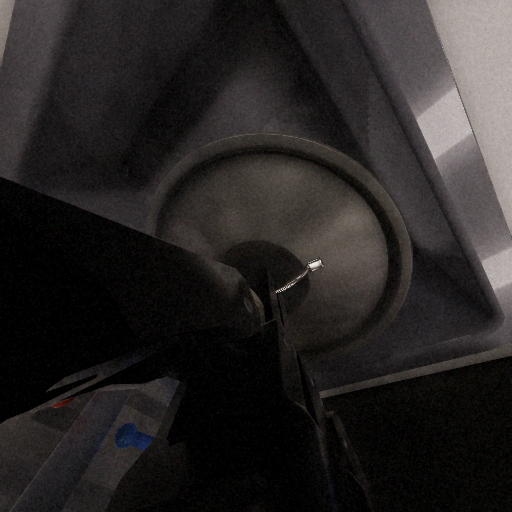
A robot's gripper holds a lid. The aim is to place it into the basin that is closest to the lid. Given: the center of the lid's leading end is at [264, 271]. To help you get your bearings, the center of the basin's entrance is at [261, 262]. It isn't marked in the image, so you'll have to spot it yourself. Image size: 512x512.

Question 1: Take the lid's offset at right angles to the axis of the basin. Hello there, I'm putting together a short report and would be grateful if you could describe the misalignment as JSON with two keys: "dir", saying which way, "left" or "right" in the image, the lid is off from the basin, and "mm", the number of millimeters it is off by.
{"dir": "right", "mm": 2.3}

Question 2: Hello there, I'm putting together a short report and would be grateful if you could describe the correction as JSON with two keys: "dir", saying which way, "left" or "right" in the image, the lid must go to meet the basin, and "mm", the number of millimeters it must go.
{"dir": "left", "mm": 2.3}

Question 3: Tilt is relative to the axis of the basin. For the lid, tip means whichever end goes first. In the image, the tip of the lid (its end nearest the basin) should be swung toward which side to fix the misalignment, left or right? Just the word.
left

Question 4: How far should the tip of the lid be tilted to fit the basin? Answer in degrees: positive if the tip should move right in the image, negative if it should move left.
-6°

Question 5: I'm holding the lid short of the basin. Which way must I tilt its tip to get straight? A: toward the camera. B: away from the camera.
A

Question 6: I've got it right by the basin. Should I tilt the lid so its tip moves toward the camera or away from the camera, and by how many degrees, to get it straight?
Tip toward the camera, 2°
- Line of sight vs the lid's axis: 36°
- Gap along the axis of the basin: 6.8 mm
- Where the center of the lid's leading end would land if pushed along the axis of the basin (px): [265, 263]
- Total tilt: 6°
